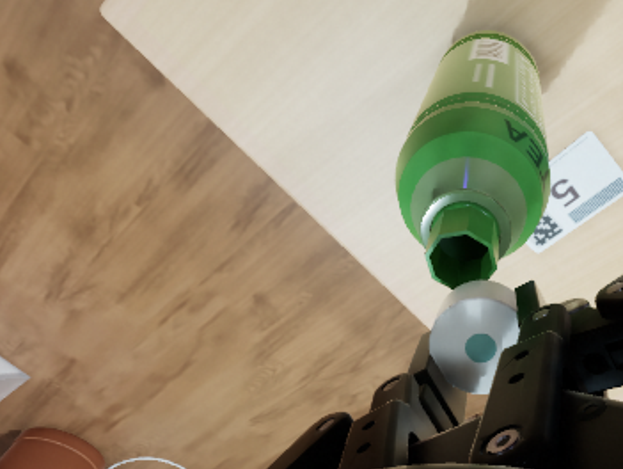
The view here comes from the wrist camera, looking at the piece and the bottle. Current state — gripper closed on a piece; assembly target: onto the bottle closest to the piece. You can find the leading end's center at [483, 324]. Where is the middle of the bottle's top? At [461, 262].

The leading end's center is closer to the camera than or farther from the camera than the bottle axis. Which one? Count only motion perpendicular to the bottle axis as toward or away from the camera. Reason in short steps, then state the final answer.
Leading end at [483, 324], bottle at [461, 262]
Gap along the axis ≈ 18.0 mm
Pushed straight on, it lands at [485, 291]
Its miss has a component of 26.1 px farther from the camera
Scale that way ≈ 2.42 px/mm
Offset = 26.1 / 2.42 = 10.8 mm
Answer: farther
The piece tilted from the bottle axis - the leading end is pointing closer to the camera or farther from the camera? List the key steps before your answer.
If it were straight, the piece would be seen about 40° from end-on
It's seen about 19° from end-on
Its tail end leans 40 - 19 = 21° closer to the camera, so its leading end points farther from the camera
Answer: farther
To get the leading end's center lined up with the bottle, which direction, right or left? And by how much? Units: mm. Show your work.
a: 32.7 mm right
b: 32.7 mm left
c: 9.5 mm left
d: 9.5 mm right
Leading end at [483, 324], bottle at [461, 262]
Gap along the axis ≈ 18.0 mm
Pushed straight on, it lands at [485, 291]
Its miss has a component of 27.8 px right
Scale that way ≈ 2.93 px/mm
Offset = 27.8 / 2.93 = 9.5 mm
Answer: c
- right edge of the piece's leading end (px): [529, 330]
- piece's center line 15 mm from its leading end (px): [481, 341]
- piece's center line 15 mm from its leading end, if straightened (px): [480, 356]
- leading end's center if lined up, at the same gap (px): [456, 294]
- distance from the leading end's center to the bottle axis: 14.4 mm
